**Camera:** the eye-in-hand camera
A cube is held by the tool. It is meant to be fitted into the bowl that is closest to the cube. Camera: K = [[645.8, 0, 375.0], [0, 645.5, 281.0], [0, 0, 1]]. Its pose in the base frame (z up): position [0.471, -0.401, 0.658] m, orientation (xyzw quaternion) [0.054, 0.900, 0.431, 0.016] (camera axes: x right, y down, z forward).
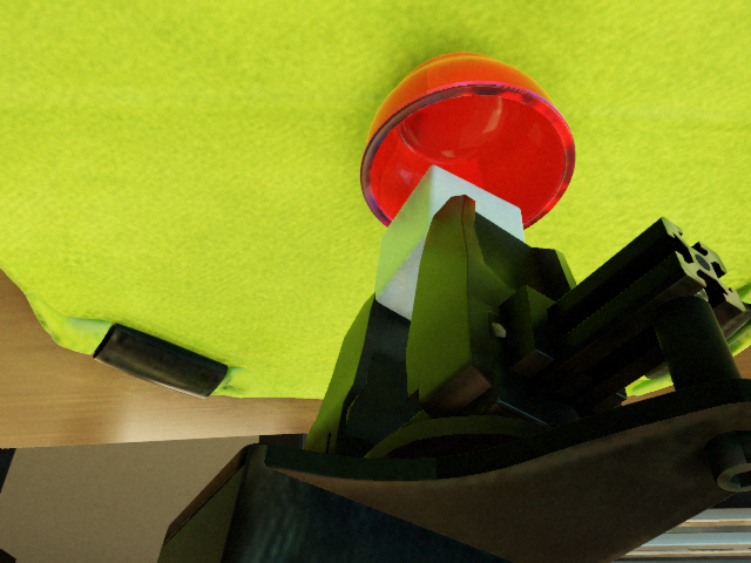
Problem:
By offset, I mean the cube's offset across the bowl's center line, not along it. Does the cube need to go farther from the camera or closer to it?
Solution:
Closer to the camera, by 9.5 mm.
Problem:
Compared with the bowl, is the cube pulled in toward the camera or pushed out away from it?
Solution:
Pushed out
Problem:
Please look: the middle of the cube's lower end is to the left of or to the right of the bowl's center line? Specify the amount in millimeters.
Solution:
5.5 mm left
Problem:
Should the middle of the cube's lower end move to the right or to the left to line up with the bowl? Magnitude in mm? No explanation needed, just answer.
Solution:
5.5 mm right
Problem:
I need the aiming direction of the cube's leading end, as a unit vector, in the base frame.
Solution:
[-0.08, 0.17, -0.98]
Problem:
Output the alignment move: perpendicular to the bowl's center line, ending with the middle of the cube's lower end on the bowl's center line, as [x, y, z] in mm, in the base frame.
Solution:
[-4.6, -9.9, 0.0]
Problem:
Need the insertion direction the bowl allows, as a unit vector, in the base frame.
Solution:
[0.00, 0.00, -1.00]
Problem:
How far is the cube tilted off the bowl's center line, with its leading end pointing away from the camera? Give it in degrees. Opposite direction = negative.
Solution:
10
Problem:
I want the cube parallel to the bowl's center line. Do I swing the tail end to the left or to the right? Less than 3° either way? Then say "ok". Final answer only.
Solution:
Right
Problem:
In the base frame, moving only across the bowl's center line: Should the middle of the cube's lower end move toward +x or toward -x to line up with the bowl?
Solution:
-x
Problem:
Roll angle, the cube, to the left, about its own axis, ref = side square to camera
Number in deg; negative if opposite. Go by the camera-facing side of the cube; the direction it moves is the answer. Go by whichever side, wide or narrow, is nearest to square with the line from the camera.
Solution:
-32
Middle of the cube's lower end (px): [448, 222]
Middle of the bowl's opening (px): [466, 177]
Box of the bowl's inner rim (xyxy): [370, 95, 564, 242]
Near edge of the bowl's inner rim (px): [457, 97]
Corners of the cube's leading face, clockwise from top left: [432, 161], [521, 206], [462, 276], [379, 237]
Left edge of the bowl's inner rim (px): [372, 192]
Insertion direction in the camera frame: [-0.02, -0.78, 0.63]
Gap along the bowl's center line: 3.7 mm
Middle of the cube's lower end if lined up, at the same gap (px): [468, 189]
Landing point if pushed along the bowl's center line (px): [447, 211]
